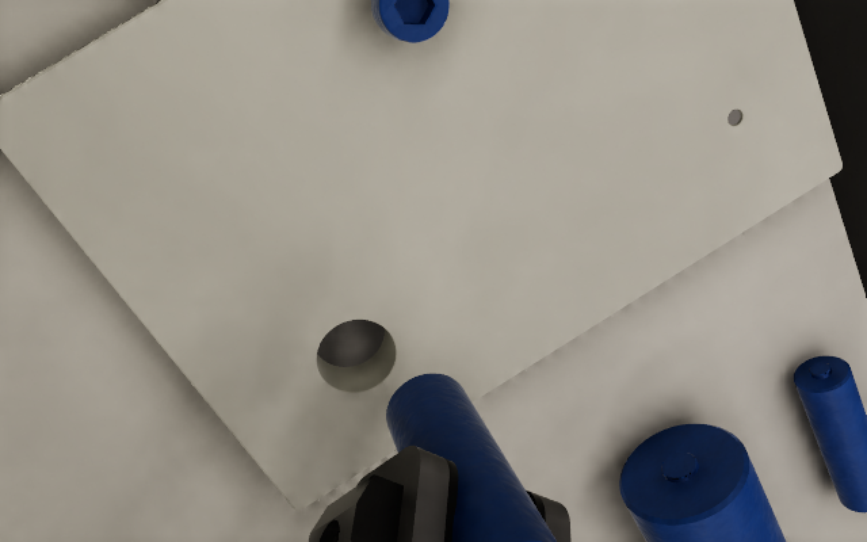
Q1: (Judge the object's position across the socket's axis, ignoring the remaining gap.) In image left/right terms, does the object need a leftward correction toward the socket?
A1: Yes

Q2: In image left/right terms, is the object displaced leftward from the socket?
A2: No

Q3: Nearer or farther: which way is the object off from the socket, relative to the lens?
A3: Farther
